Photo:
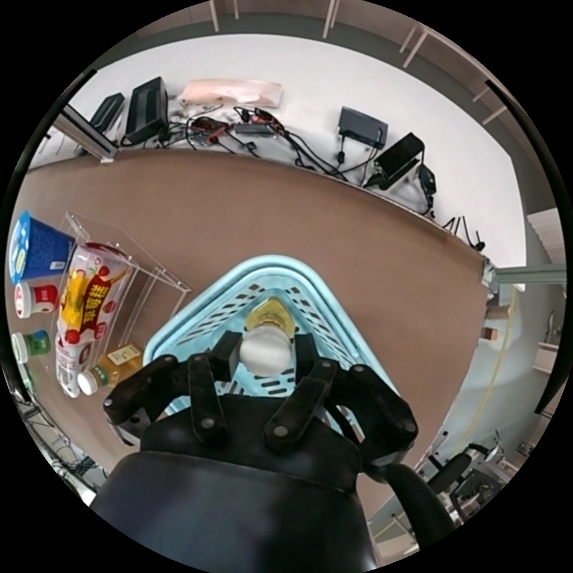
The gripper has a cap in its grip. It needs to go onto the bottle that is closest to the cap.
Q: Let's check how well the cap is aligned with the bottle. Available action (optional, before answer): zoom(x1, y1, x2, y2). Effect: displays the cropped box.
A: zoom(220, 290, 320, 390)
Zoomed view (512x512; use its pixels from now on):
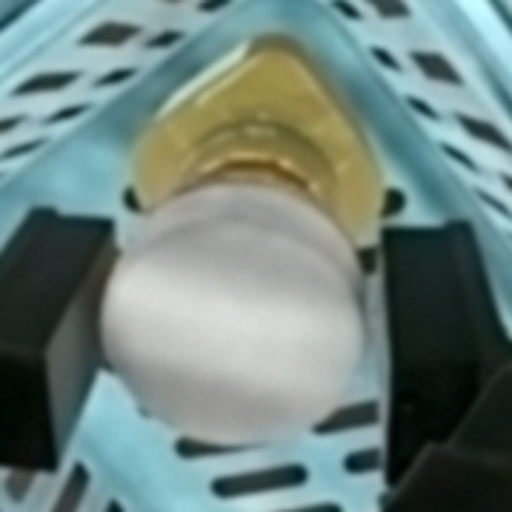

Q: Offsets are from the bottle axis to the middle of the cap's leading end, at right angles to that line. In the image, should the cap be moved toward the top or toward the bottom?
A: Bottom

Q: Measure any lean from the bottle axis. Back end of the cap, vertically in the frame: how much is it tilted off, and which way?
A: 9°, down
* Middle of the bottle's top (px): [248, 246]
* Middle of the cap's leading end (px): [242, 290]
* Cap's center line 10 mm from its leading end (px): [236, 319]
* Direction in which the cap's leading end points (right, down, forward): [0.00, -0.16, 0.99]
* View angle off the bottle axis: 15 deg

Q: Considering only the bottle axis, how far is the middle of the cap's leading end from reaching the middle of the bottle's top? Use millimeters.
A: Can't tell exactly when looking along the axis: roughly 37 to 59 mm. A side view would help.
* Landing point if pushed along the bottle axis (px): [252, 219]
